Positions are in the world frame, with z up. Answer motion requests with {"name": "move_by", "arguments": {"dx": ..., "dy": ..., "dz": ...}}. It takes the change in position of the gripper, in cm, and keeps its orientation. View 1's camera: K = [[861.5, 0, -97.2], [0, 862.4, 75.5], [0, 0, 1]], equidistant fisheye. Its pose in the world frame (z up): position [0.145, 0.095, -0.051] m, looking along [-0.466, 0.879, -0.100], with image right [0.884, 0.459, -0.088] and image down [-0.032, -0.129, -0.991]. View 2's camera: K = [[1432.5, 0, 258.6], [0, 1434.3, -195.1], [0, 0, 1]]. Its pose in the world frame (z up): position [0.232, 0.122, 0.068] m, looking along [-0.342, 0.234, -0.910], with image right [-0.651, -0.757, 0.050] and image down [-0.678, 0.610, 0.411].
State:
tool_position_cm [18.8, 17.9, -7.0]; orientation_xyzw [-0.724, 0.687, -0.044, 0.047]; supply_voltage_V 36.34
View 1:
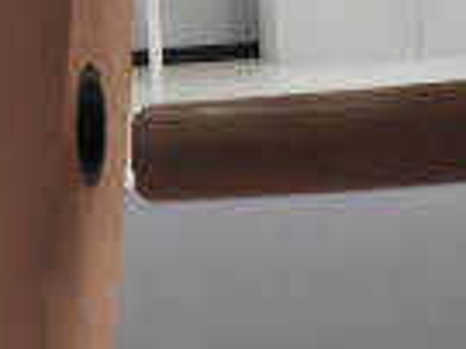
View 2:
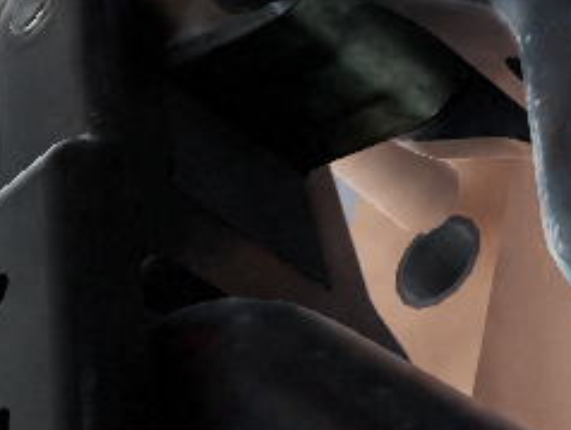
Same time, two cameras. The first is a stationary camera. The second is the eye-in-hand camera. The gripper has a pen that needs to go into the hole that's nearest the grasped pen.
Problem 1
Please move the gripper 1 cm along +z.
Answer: {"name": "move_by", "arguments": {"dx": 0.0, "dy": 0.0, "dz": 1.0}}
